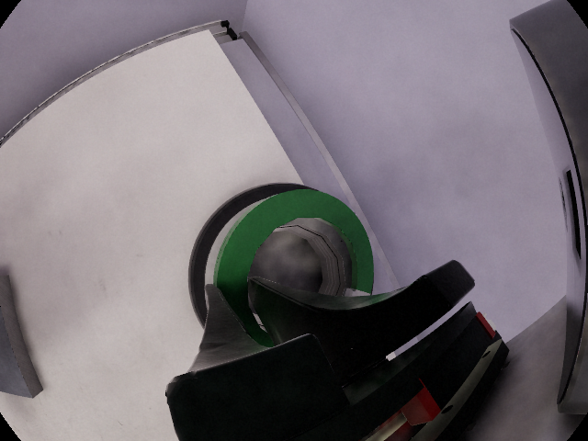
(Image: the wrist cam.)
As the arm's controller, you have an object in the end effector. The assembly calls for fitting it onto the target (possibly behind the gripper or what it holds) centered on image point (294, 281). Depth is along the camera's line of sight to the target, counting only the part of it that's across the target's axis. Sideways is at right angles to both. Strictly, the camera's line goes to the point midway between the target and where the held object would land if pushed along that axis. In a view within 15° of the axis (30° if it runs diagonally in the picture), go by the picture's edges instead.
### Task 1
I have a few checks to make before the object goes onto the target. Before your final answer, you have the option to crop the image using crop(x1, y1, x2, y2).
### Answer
crop(140, 120, 440, 420)
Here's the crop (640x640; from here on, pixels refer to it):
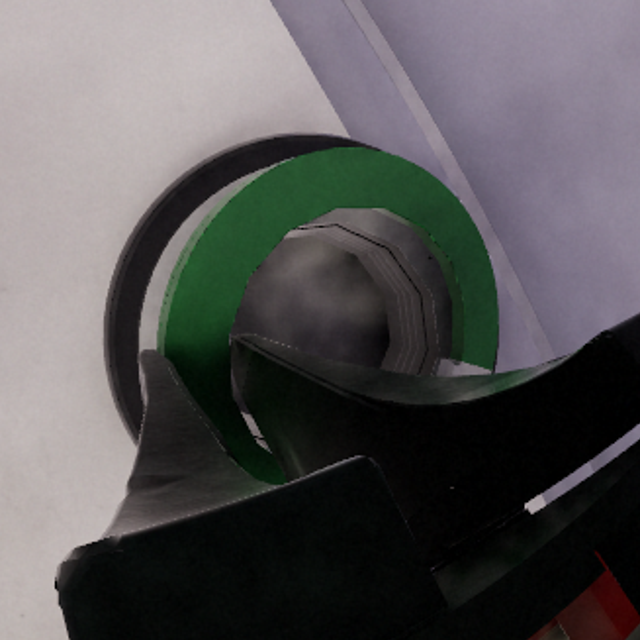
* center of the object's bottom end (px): [344, 340]
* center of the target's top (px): [329, 344]
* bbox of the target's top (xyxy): [133, 154, 491, 520]
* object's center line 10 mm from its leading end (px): [361, 346]
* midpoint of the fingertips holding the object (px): [192, 337]
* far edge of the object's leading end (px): [467, 379]
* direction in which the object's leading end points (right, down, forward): [-0.49, 0.03, 0.87]
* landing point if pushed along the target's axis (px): [329, 336]
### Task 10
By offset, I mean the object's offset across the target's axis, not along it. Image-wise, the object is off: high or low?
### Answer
High
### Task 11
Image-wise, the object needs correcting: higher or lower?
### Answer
Lower
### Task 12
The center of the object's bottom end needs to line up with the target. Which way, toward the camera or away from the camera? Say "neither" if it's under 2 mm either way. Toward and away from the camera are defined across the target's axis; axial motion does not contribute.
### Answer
neither
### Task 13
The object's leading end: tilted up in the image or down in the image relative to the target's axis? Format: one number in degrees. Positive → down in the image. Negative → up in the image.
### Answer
-1
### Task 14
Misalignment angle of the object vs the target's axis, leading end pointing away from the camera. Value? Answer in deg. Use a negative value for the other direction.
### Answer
-14
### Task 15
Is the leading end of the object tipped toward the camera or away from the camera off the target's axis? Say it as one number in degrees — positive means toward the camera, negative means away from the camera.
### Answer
14
